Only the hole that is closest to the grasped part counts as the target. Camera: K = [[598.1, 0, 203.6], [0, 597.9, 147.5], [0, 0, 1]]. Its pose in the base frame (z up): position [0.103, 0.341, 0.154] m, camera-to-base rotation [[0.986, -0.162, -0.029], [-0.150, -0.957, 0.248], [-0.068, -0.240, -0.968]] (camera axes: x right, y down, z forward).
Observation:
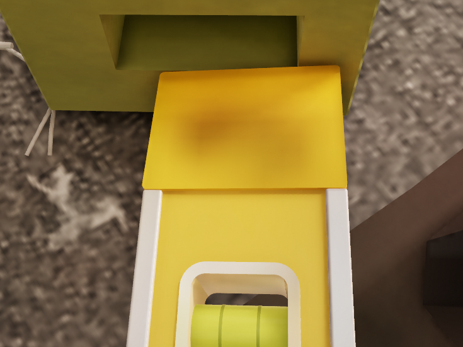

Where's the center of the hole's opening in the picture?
[203, 44]

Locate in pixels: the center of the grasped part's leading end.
[249, 77]

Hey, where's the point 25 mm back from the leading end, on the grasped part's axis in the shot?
[246, 181]

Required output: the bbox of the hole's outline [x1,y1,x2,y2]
[98, 14, 304, 72]

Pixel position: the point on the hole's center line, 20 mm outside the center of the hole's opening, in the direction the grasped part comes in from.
[196, 126]

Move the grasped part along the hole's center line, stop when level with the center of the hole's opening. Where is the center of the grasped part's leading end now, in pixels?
[249, 75]

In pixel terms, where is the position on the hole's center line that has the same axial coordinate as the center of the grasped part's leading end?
[203, 46]

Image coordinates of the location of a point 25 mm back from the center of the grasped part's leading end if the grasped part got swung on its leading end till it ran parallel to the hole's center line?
[246, 178]

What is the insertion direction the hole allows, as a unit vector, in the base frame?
[0.19, 0.94, -0.27]

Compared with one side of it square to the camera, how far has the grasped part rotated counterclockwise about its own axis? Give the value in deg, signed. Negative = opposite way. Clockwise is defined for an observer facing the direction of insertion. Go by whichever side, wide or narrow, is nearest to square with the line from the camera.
6

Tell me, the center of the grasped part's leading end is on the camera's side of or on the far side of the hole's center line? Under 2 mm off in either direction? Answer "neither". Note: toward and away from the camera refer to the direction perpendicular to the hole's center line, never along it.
far side

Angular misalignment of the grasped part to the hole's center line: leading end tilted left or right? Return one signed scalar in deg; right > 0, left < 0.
0

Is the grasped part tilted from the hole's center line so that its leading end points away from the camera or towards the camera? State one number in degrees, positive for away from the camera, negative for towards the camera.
-3

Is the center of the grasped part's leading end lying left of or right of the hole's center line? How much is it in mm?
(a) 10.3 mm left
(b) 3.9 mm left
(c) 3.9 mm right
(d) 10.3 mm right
d

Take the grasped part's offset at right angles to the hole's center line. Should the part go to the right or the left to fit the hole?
It should go to the left.

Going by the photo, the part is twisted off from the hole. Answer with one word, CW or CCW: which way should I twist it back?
CW

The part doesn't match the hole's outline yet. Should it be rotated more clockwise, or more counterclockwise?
It should be rotated more clockwise.

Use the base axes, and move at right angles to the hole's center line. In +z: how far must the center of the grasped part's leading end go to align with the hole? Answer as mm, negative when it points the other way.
10.2

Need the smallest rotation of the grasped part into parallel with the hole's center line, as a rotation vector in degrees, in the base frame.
[-3, 1, 0]

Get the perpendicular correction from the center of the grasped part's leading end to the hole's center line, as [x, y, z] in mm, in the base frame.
[-9.0, 4.7, 10.2]
